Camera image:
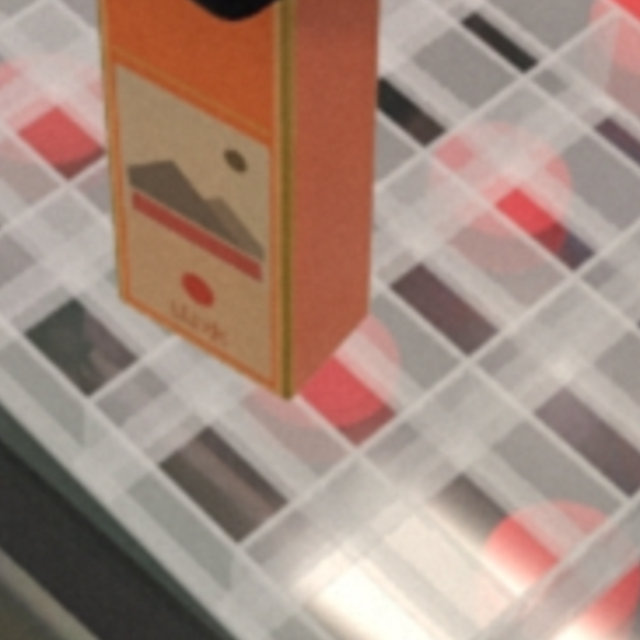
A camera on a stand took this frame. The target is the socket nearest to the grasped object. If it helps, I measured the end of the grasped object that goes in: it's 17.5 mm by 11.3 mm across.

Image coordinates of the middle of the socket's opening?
(222, 426)

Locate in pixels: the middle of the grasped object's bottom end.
(243, 308)

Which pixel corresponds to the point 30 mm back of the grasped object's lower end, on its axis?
(238, 50)

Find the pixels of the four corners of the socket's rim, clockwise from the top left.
(96, 404), (205, 320), (349, 449), (240, 540)

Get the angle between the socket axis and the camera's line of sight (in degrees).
32°

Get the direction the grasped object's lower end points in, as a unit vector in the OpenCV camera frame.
[-0.03, 0.72, 0.70]

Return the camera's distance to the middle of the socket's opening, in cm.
22.4 cm

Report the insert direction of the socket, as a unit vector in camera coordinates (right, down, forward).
[-0.07, 0.68, 0.73]

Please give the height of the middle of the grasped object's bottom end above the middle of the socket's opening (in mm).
20 mm

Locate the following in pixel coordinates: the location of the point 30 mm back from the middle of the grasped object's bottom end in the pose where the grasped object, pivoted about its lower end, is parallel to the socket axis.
(255, 66)

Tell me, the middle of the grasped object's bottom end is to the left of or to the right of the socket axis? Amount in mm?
Right, 1 mm

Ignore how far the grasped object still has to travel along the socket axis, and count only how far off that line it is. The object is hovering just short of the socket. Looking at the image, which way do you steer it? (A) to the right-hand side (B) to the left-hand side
B

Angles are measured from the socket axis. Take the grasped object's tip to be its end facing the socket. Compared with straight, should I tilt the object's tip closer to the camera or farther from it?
Farther from the camera.

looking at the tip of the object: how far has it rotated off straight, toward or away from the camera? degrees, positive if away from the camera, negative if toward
-3°

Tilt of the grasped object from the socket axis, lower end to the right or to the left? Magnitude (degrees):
Right, 2°

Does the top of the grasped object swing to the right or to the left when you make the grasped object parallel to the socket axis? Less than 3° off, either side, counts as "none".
none

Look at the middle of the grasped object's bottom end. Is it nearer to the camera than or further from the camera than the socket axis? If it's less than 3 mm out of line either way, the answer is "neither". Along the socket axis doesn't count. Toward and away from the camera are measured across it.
neither

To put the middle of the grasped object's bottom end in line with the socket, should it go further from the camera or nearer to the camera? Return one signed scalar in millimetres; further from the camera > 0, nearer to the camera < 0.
2

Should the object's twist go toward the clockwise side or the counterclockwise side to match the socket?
clockwise

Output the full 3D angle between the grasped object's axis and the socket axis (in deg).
4°
